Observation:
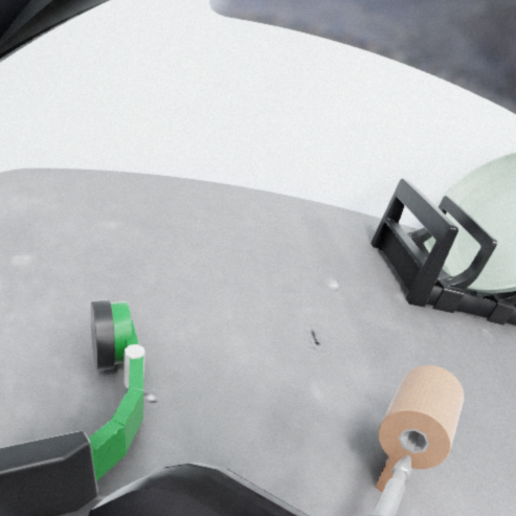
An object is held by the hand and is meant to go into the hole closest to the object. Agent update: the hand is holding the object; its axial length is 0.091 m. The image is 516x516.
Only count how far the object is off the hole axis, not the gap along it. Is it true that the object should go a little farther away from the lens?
No
